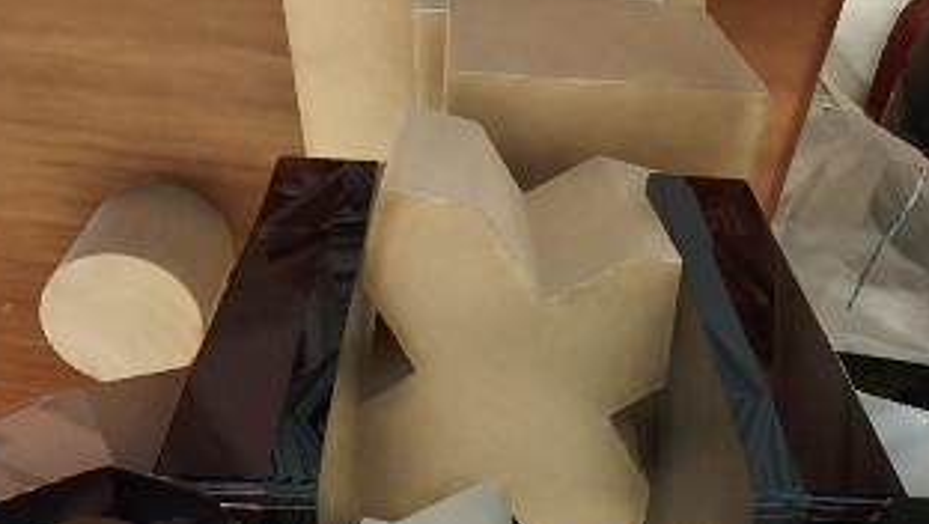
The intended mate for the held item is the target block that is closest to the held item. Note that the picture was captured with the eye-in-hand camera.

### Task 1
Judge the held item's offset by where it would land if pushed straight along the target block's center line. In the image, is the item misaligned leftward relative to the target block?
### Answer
Yes
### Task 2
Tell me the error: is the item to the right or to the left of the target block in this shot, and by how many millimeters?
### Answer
To the left, 8.9 millimeters
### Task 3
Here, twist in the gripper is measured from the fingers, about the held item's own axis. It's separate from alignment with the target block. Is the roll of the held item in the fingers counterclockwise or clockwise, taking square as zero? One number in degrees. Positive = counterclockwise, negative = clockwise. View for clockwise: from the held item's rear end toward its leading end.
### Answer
-11.9
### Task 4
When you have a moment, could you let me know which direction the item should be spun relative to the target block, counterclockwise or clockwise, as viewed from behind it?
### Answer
Counterclockwise
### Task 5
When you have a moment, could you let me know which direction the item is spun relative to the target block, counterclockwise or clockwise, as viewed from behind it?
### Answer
Clockwise
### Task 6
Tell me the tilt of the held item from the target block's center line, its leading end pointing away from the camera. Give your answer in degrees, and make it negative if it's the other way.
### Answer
9.1
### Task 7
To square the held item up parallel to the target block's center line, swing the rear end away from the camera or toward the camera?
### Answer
Away
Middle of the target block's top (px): [593, 227]
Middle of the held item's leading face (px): [501, 264]
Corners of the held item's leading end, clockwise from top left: [403, 101], [668, 173], [586, 407], [343, 351]
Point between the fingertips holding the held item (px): [505, 275]
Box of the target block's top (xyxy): [431, 69, 777, 359]
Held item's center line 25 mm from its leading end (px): [513, 395]
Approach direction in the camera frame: [-0.07, -0.52, 0.85]
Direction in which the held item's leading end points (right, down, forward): [-0.06, -0.38, 0.92]
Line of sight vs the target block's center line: 28.5 degrees
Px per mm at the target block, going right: 10.6
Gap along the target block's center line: 5.4 mm
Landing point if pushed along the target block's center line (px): [498, 235]
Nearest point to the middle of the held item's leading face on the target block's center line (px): [600, 255]
